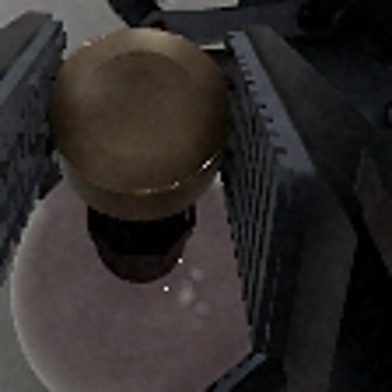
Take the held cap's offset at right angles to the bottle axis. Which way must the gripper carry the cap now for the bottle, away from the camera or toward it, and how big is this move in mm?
Toward the camera, 3.0 mm.
